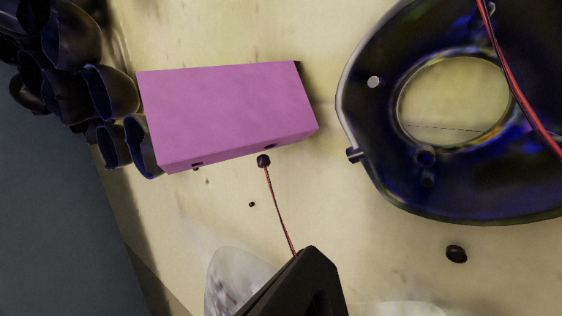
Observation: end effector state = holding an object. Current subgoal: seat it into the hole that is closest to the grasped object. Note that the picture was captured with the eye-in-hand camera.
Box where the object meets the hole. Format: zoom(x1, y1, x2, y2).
zoom(200, 120, 300, 220)
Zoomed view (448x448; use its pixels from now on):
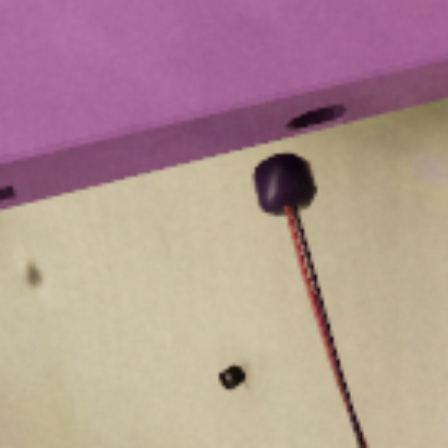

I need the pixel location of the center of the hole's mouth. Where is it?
(318, 116)

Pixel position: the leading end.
(279, 163)

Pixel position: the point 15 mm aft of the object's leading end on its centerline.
(320, 291)

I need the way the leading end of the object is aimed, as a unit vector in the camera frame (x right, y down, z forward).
[-0.31, -0.86, 0.40]

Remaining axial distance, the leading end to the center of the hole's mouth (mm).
4 mm

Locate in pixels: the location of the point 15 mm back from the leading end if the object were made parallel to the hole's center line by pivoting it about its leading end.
(323, 297)

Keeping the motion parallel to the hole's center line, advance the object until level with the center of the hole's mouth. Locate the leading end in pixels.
(269, 131)

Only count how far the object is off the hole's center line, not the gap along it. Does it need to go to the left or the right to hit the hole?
right

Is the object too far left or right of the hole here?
left

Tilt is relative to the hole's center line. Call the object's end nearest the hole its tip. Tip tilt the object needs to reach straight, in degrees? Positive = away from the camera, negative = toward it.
-15°
